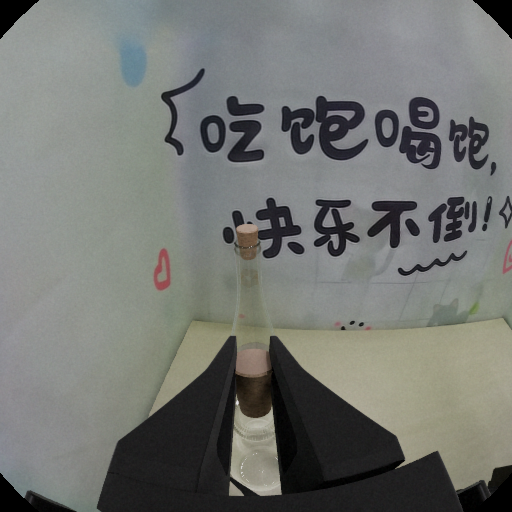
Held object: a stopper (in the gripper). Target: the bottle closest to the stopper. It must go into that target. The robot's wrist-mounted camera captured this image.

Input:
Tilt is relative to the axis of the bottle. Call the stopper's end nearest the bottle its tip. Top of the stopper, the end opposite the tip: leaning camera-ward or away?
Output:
Away
